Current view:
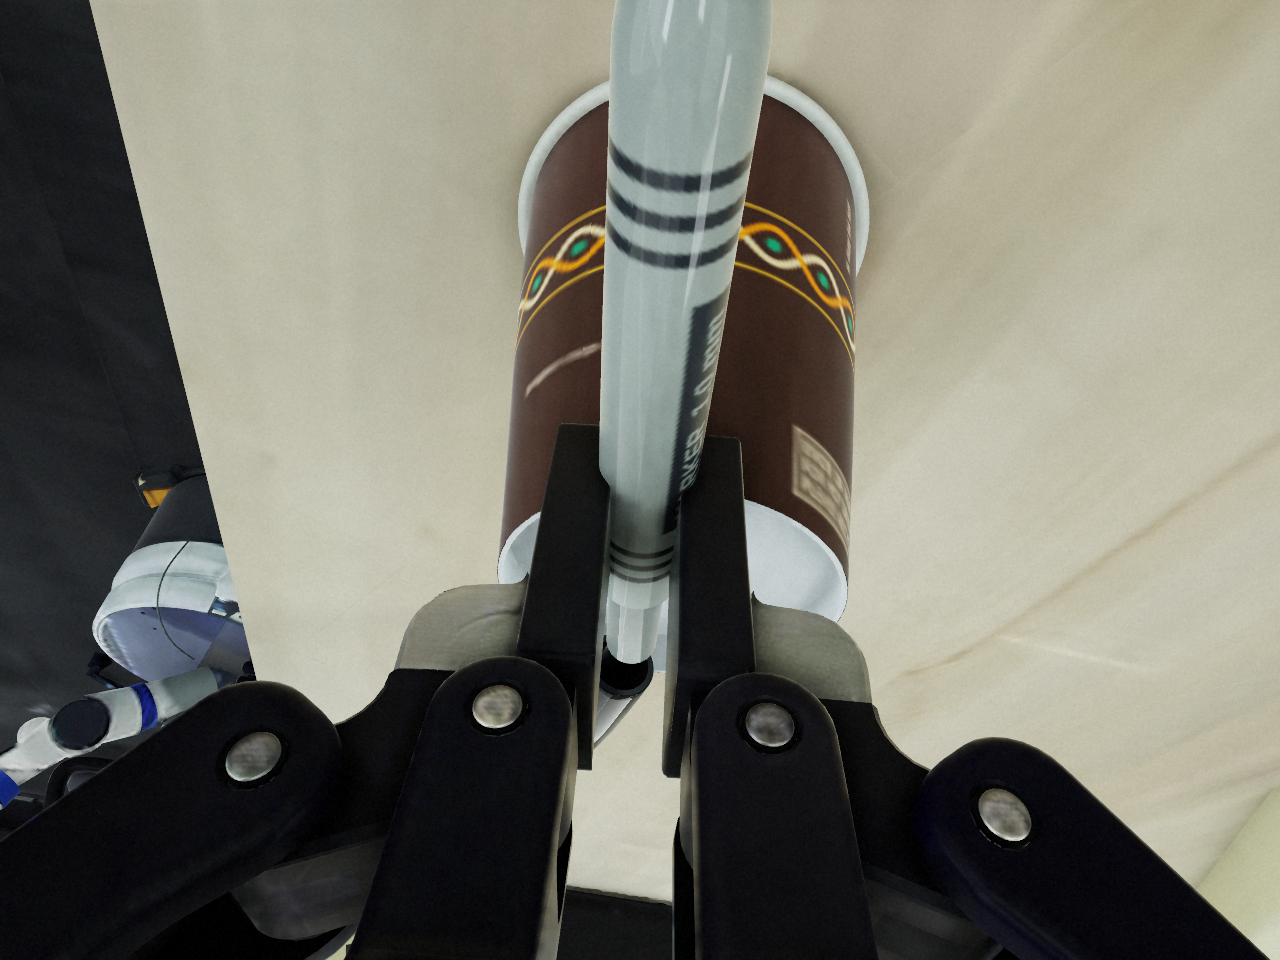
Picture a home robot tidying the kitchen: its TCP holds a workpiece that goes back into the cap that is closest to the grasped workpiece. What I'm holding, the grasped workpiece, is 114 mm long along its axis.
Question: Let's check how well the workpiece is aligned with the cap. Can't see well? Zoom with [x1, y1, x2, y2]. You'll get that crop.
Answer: [550, 540, 750, 740]
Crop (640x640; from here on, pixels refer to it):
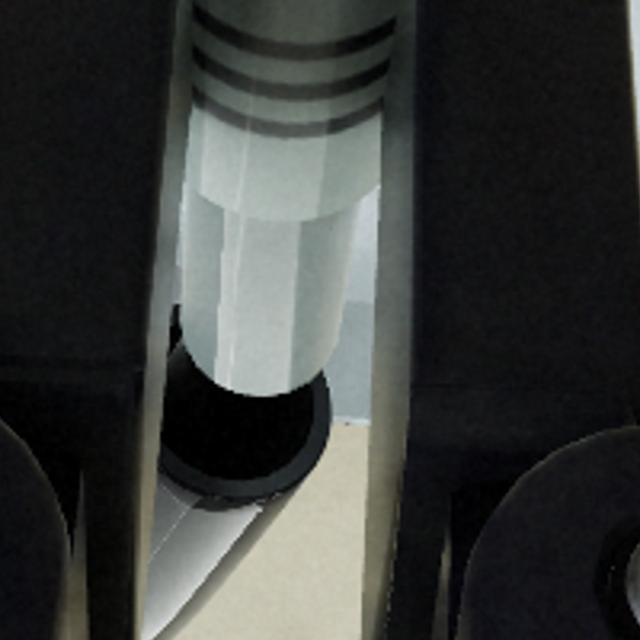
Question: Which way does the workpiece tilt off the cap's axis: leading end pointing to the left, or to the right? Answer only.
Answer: right
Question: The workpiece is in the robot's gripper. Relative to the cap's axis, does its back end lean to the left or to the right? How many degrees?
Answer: left, 15 degrees
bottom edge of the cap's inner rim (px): (227, 480)
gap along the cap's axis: 6 mm
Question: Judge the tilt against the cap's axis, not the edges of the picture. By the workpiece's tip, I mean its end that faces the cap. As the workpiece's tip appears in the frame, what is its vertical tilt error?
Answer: Tip tilted up
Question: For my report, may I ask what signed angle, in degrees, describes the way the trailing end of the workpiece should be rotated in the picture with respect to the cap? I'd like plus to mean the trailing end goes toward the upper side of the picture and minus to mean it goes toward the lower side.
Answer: +4°
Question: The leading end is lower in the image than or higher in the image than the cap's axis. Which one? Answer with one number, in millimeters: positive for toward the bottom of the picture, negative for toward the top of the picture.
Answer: -2
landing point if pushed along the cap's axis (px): (227, 368)
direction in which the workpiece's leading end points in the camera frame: [-0.05, 0.56, 0.83]
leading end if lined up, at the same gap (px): (262, 346)
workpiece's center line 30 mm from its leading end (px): (284, 67)
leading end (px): (260, 319)
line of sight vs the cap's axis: 30 degrees
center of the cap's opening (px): (229, 394)
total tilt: 16 degrees
